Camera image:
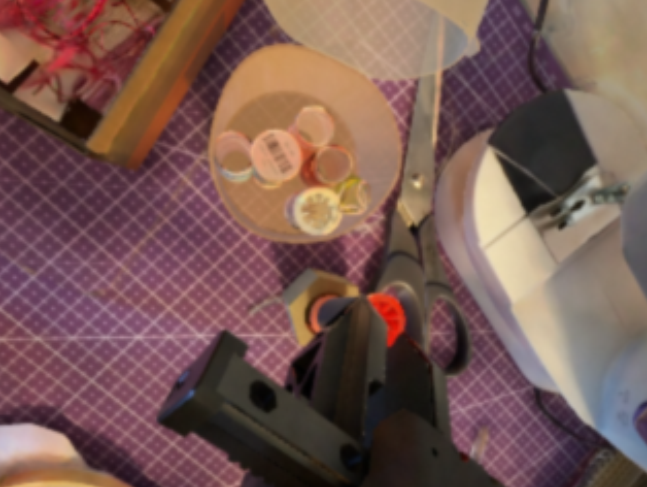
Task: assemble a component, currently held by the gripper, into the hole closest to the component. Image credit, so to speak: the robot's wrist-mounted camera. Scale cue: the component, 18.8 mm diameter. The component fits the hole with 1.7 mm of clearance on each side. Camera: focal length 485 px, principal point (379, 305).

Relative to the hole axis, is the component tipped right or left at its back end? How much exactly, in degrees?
Can't tell exactly from this view: somewhere between 1° right and 45° right. A closer look or another angle would help.

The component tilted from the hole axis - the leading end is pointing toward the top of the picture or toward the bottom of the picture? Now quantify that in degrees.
Hard to tell from this view: somewhere between 15° up and 30° down. I'd look again from closer, or from another side.

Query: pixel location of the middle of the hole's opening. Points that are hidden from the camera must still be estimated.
(328, 316)

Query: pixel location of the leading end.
(330, 316)

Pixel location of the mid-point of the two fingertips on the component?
(379, 316)

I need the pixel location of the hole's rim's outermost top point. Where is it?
(328, 291)

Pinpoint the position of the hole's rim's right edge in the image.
(352, 314)

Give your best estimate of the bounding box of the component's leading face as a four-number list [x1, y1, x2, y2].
[309, 296, 349, 337]

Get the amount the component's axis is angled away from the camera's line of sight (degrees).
19

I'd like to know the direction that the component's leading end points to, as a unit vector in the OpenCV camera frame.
[-0.42, 0.00, 0.91]
